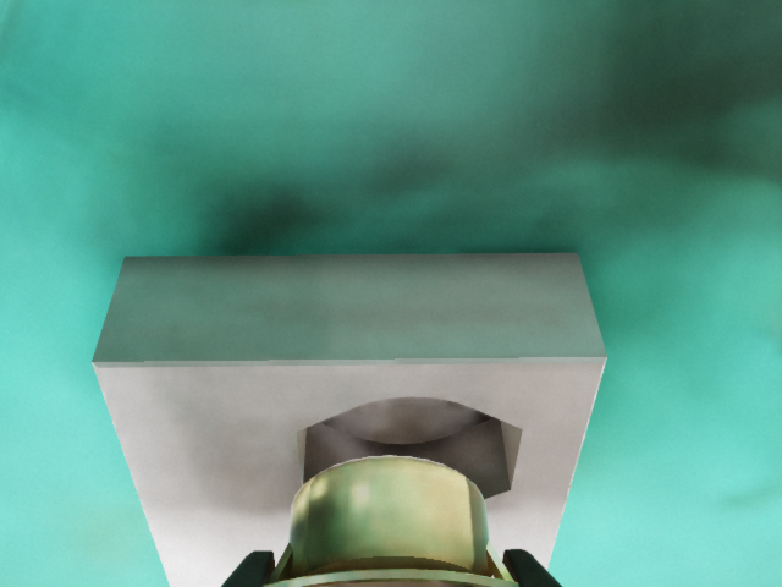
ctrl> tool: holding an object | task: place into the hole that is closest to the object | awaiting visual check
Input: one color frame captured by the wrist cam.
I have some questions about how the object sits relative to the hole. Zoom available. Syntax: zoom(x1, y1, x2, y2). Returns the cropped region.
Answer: zoom(190, 167, 610, 587)
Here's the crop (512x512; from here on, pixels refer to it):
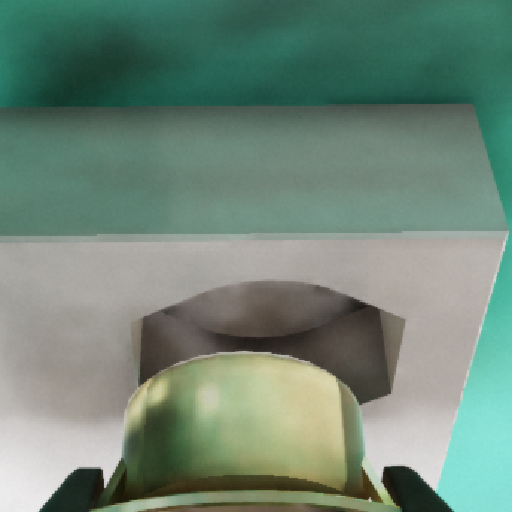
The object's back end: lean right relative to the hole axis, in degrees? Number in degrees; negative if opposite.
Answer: -1
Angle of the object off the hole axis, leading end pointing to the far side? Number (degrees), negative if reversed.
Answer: -5
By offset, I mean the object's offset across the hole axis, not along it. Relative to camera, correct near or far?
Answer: Near
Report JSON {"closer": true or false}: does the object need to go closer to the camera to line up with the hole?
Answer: {"closer": true}
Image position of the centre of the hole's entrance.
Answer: [266, 359]
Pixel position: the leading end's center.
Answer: [242, 401]
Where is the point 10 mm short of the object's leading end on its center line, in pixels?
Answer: [243, 486]
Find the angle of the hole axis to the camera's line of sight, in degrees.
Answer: 55
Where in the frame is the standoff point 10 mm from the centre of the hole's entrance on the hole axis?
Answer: [270, 437]
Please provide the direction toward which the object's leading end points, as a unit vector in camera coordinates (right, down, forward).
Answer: [-0.02, -0.75, 0.66]
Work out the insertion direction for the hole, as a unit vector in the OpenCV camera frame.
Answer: [-0.02, -0.69, 0.72]
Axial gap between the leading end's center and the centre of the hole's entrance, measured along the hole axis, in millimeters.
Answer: 4.0 mm
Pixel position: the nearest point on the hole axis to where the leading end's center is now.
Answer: [268, 389]
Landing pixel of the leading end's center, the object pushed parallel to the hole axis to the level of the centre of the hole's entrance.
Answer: [241, 371]
